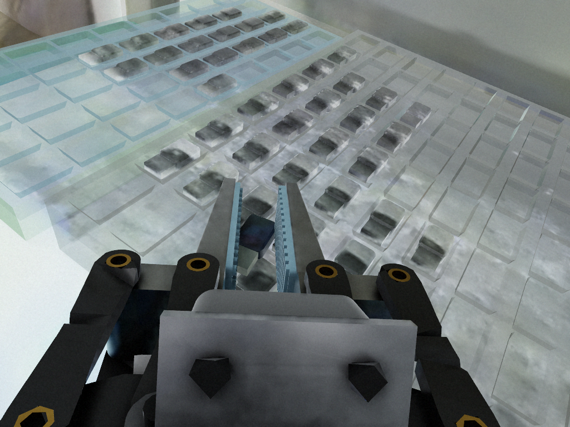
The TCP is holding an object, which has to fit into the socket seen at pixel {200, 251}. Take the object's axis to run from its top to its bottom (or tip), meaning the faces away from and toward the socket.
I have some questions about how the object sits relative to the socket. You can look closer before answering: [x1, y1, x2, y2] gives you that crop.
[60, 80, 370, 390]
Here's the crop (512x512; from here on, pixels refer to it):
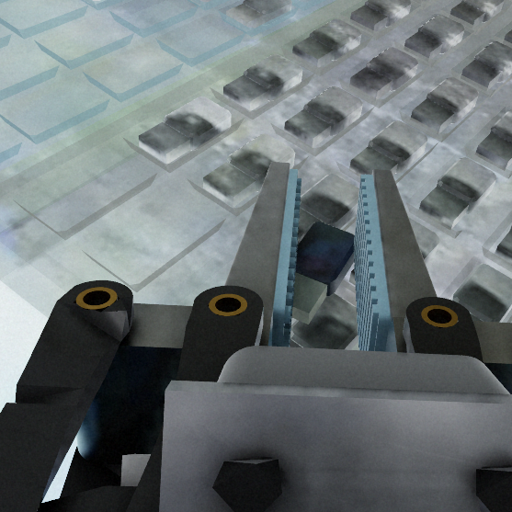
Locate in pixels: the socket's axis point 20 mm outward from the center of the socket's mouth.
(233, 231)
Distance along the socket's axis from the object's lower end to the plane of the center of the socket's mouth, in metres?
0.006 m
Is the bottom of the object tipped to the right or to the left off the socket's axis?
Right
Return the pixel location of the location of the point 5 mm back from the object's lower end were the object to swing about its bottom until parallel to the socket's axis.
(315, 267)
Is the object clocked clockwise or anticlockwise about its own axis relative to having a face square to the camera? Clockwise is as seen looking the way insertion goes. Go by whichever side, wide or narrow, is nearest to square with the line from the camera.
Clockwise
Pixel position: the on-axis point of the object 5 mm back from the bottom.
(313, 266)
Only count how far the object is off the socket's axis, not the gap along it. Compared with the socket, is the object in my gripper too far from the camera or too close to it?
It's too close to the camera.
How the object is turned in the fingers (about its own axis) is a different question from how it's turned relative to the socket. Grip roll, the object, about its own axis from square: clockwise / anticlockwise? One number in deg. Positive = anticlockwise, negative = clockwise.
-25
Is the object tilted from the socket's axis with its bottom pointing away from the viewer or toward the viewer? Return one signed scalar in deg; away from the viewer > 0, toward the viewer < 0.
-1
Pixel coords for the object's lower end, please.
(312, 279)
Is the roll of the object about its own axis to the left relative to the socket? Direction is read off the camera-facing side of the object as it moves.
No
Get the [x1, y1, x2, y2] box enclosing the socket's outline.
[155, 230, 301, 346]
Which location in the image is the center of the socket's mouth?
(231, 284)
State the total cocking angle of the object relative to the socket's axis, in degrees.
4
